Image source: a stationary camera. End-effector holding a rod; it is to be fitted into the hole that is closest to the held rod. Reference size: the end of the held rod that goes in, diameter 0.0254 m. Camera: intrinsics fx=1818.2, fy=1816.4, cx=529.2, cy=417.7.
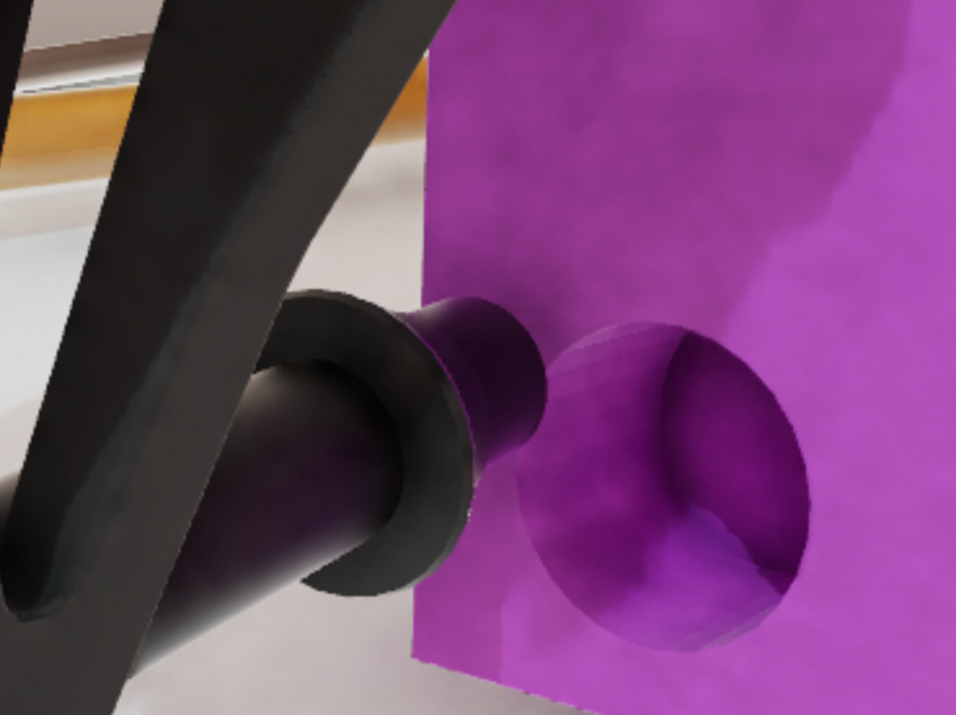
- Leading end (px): [477, 376]
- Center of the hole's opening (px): [655, 489]
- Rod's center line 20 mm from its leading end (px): [353, 437]
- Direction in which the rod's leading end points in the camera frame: [0.47, -0.26, 0.84]
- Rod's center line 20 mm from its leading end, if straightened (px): [333, 417]
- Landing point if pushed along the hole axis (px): [548, 356]
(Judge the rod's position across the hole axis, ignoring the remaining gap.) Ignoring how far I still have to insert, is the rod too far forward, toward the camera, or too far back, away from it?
It's too far back.
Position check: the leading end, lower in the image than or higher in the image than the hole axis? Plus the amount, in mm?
15.1 mm higher
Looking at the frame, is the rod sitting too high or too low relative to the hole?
Too high
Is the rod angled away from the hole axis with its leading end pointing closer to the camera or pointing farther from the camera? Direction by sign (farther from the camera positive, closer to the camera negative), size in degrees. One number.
3
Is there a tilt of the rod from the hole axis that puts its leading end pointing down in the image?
No
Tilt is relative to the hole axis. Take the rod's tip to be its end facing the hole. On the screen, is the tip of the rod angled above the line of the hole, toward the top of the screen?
Yes
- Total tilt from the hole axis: 7 degrees
